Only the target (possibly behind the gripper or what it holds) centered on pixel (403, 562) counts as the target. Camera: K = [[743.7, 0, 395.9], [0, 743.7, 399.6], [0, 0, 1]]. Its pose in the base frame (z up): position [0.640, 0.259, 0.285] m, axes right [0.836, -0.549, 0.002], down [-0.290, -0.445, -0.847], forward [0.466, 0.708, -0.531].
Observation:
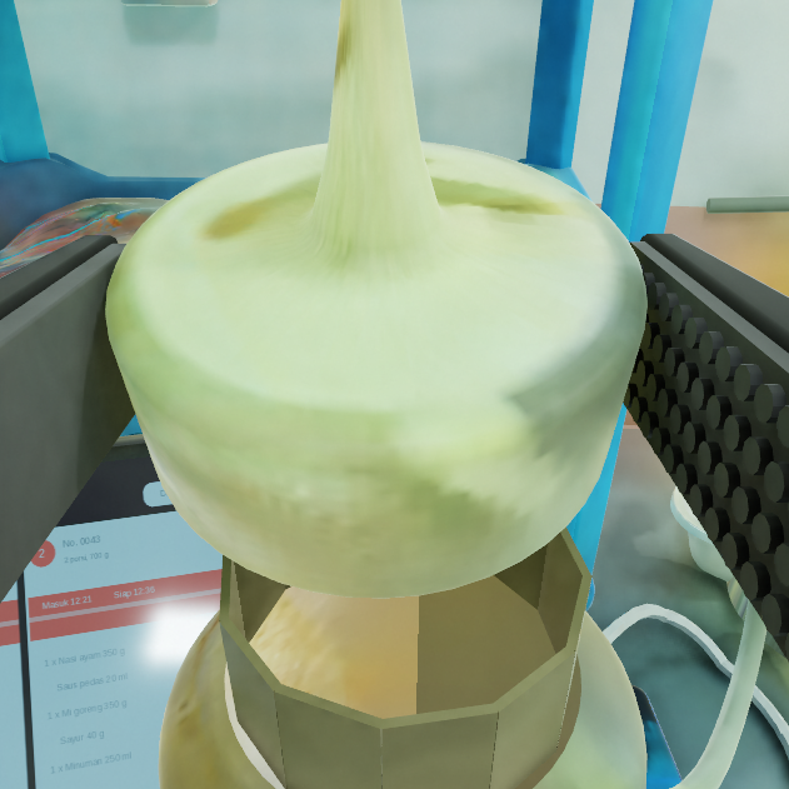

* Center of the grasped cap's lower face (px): (380, 404)
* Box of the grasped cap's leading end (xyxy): [153, 275, 607, 603]
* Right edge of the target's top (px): (587, 562)
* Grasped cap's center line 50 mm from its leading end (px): (372, 43)
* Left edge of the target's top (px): (219, 563)
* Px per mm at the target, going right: 6.4
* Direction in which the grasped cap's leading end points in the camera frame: [0.00, 0.71, 0.70]
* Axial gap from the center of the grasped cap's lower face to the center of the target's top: 26 mm
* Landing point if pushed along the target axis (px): (382, 538)
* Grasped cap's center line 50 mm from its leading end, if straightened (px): (376, 18)
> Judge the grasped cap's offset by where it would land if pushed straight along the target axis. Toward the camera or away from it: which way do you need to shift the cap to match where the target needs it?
Toward
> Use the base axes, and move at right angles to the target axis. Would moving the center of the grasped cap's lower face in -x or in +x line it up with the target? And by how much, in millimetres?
0 mm
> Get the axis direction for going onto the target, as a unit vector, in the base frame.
[0.00, 0.00, -1.00]
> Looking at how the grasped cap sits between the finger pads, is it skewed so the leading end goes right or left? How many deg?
Left, 0.1 deg
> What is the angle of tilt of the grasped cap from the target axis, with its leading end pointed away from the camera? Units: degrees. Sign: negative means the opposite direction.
12.6
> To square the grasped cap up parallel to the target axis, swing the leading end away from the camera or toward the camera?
Toward
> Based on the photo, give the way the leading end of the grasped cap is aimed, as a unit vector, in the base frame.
[0.12, 0.18, -0.98]
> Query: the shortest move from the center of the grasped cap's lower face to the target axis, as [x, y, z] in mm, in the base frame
[-0.2, -6.6, 0.0]
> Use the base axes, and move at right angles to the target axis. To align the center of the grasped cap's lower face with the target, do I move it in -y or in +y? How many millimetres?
-y, 7 mm
